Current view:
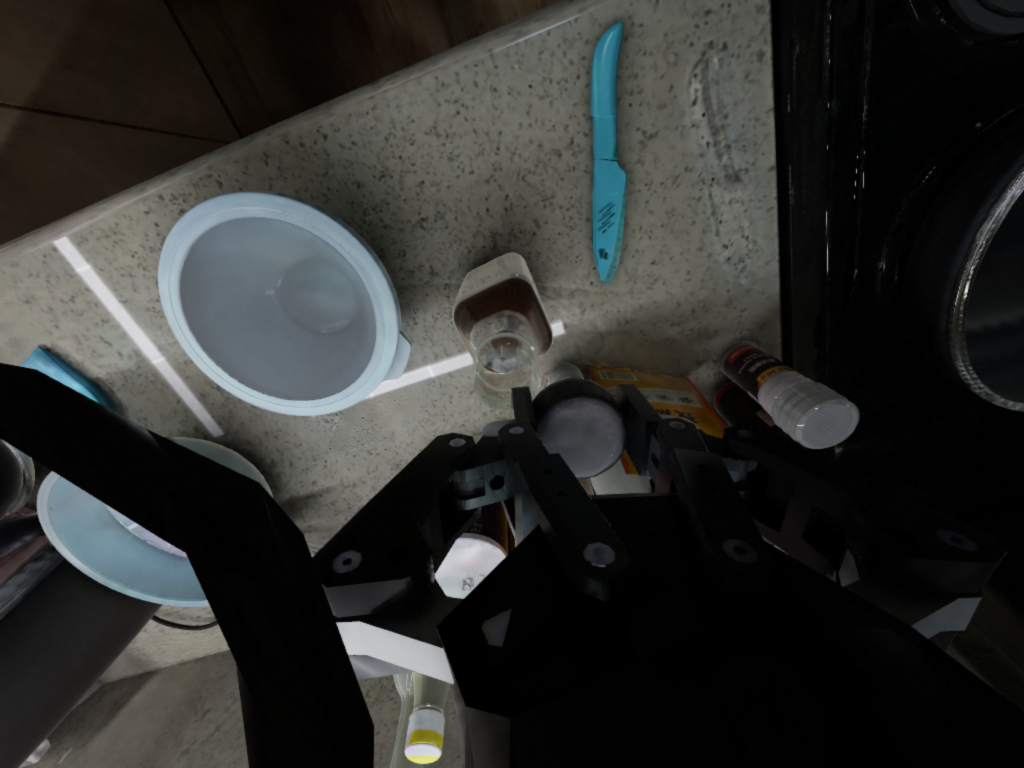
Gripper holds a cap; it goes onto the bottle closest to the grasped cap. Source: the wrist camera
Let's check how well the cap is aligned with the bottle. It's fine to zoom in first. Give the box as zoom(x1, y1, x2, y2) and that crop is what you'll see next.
zoom(460, 280, 710, 530)
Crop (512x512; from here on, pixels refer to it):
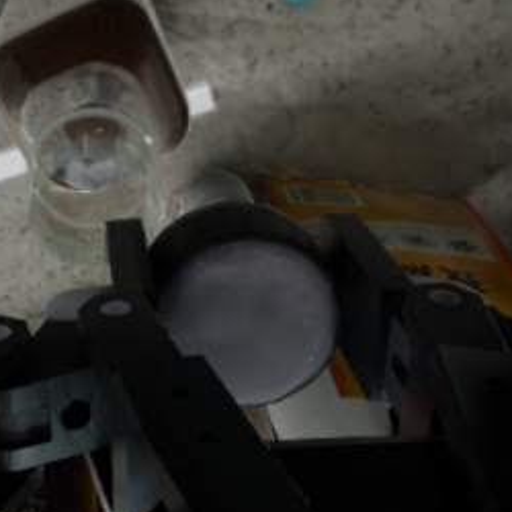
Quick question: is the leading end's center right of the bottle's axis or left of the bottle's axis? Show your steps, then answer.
Leading end at [229, 287], bottle at [93, 214]
Gap along the axis ≈ 43.0 mm
Pushed straight on, it lands at [202, 199]
Its miss has a component of 109.4 px right
Scale that way ≈ 3.85 px/mm
Offset = 109.4 / 3.85 = 28.4 mm
=> Right
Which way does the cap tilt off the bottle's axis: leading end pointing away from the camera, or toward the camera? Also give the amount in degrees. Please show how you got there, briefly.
Leading end at [229, 287]
10 mm back along its center line: [238, 309]
If it were straight, that would be at [238, 313]
The difference has a component of 4.2 px toward the camera
At about 4.15 px/mm, that's 4.2 / 4.15 = 1.0 mm
Its tail end leans asin(1.0 / 10) = 6° that way, so its leading end points away from the camera
=> Away, 6°
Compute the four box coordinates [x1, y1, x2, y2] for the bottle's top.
[28, 153, 159, 270]
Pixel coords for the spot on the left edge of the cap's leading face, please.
[137, 303]
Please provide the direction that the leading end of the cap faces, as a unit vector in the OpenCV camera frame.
[-0.03, -0.35, 0.94]
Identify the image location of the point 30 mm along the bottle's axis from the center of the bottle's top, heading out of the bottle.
[95, 273]
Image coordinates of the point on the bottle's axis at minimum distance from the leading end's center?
[96, 304]
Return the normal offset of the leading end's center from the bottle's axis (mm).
28.4 mm
